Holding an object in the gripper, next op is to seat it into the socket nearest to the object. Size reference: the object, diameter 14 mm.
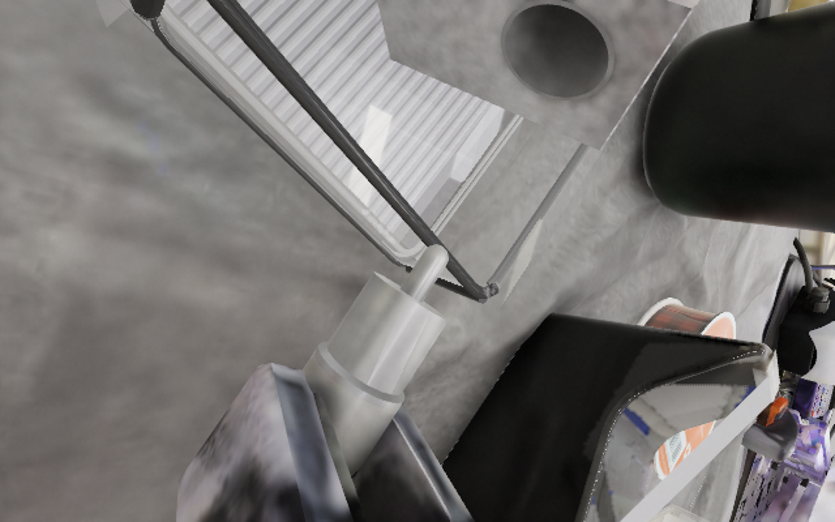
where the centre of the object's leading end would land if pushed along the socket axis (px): (558, 58)

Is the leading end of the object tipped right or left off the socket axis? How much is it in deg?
right, 1 degree

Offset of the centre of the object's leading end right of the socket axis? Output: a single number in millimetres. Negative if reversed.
0.8

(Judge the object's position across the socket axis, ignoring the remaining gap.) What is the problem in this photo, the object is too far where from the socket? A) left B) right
B
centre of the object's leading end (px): (442, 246)
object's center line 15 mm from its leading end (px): (384, 336)
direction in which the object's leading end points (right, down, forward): [0.54, -0.84, 0.03]
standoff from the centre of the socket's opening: 35.2 mm

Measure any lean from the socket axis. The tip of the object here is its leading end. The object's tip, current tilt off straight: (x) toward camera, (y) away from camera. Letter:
x

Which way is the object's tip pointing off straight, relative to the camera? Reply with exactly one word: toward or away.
toward
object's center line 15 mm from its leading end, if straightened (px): (385, 339)
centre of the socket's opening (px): (553, 55)
